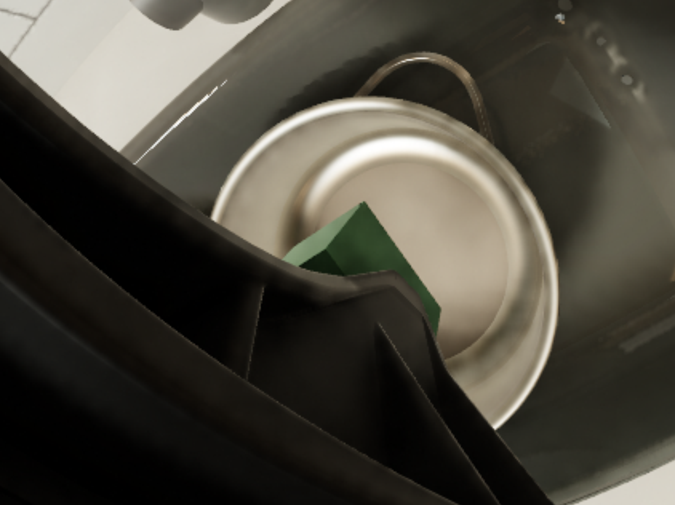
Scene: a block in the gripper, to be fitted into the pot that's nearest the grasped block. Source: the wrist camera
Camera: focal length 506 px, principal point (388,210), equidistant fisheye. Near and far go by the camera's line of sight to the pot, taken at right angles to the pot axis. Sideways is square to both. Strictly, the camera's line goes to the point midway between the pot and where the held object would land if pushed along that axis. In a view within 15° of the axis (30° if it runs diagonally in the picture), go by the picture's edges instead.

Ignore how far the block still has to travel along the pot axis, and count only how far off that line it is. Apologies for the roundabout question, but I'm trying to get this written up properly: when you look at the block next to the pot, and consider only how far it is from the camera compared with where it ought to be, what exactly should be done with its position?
Move it farther from the camera

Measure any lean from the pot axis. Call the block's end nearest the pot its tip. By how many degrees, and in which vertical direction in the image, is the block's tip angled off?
15° up

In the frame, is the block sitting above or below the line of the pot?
Above

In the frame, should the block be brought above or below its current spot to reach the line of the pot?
Below

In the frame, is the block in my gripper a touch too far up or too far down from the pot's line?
up
